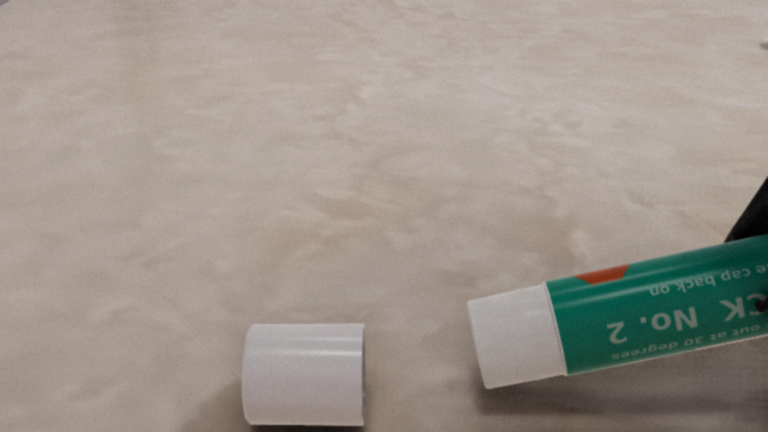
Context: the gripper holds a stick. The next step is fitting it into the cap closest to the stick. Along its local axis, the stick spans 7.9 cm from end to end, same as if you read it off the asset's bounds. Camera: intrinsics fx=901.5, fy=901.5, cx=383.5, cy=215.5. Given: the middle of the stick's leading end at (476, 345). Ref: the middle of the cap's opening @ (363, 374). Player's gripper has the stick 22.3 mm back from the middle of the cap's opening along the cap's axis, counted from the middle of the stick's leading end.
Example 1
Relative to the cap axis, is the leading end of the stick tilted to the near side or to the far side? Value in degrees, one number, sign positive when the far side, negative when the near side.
7.5
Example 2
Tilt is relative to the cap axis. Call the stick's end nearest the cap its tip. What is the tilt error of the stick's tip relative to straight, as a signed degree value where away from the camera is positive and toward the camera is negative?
+7.5°
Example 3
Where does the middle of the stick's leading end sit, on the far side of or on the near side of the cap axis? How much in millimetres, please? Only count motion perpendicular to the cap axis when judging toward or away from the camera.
Hard to tell from this view: probably between 8 mm to the near side and 12 mm to the far side. I'd look again from closer, or from another side.
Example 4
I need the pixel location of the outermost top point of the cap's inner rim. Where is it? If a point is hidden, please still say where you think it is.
(363, 325)
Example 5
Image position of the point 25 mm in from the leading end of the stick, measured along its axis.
(601, 319)
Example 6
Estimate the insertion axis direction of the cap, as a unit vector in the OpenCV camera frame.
[-1.00, 0.00, 0.01]
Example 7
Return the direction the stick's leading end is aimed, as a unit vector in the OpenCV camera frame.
[-0.97, 0.22, 0.11]
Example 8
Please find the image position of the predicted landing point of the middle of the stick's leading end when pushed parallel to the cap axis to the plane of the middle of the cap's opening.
(364, 344)
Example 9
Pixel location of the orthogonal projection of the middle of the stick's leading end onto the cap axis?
(479, 374)
